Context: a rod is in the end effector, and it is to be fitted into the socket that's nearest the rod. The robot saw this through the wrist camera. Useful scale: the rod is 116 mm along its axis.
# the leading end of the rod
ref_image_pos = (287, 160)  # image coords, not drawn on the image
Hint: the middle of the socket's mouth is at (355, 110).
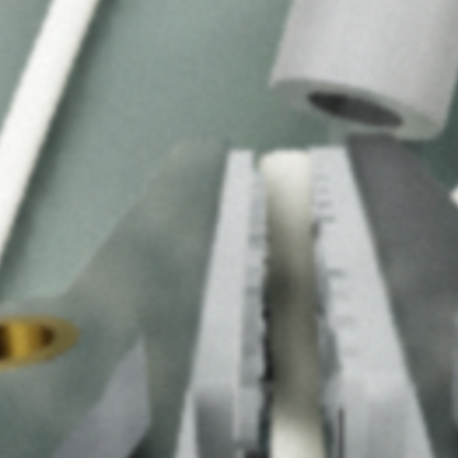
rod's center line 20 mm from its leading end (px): (294, 368)
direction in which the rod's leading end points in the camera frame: [-0.03, -0.99, 0.11]
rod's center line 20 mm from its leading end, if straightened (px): (230, 363)
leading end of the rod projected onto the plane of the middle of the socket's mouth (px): (306, 92)
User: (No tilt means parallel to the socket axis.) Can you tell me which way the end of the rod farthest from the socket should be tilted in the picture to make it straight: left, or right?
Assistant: Left
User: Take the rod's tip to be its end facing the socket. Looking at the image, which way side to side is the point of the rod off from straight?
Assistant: Left
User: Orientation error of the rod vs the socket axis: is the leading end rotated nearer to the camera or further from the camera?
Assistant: further
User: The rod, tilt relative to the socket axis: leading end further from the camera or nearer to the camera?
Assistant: further
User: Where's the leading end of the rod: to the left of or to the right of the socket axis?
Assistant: left
